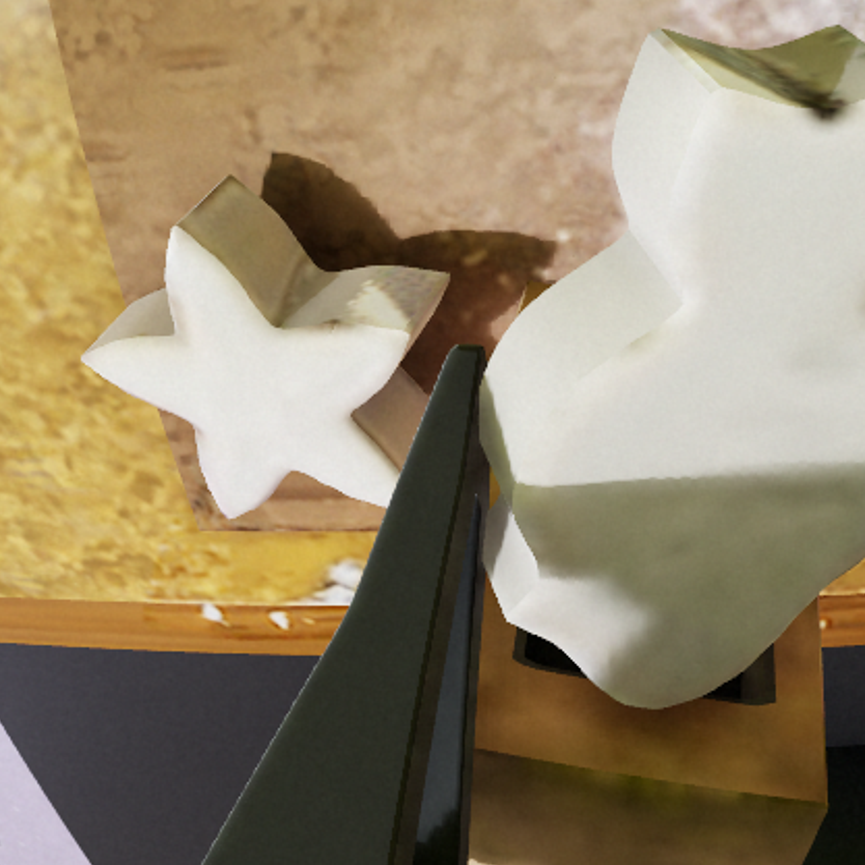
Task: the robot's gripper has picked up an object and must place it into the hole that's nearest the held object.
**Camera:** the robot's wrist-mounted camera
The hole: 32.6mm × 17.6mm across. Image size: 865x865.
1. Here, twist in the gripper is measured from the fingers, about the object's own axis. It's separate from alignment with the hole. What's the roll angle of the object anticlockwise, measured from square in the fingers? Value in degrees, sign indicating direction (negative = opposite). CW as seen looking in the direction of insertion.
20

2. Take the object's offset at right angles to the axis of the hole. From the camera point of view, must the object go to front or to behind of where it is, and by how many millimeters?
To behind, 9.6 mm

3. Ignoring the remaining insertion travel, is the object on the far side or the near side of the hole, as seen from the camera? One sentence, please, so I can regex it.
It is on the near side.

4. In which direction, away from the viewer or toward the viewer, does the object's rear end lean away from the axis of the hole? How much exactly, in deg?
1° toward

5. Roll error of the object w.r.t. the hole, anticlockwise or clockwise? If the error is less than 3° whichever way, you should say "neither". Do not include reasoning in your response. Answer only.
Anticlockwise

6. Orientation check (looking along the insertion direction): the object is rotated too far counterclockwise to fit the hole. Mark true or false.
True

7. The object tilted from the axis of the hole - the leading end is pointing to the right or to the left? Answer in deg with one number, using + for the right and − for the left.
-1
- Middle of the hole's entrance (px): (646, 634)
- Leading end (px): (645, 667)
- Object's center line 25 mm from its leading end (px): (682, 525)
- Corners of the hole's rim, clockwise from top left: (536, 569), (765, 609), (764, 702), (516, 661)
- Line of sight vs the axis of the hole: 44°
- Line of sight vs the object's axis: 41°
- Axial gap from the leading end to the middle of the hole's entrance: 4.0 mm
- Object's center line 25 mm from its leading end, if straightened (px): (680, 521)
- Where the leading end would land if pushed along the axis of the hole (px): (640, 687)
